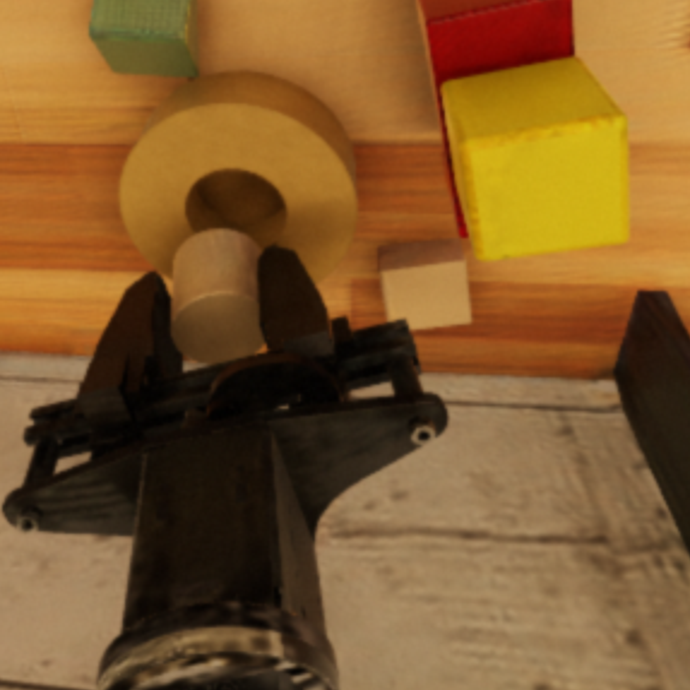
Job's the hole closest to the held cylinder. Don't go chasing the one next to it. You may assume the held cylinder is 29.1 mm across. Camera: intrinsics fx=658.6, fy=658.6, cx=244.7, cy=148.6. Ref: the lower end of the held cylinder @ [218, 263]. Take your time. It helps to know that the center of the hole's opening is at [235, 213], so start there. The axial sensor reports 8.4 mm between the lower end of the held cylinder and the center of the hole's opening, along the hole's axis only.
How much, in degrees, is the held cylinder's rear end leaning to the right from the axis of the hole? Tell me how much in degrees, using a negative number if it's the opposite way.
+10

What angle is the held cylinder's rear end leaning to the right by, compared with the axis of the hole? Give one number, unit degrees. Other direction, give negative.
+10

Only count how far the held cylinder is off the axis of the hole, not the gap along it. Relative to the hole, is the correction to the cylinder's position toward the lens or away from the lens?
Toward the lens

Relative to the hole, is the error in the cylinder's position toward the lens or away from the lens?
Away from the lens

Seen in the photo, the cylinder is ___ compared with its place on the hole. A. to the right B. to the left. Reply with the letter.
B
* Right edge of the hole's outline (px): [286, 225]
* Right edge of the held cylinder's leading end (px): [262, 268]
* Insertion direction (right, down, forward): [0.12, -0.49, 0.86]
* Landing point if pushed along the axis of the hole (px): [222, 247]
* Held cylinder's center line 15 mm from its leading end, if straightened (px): [211, 294]
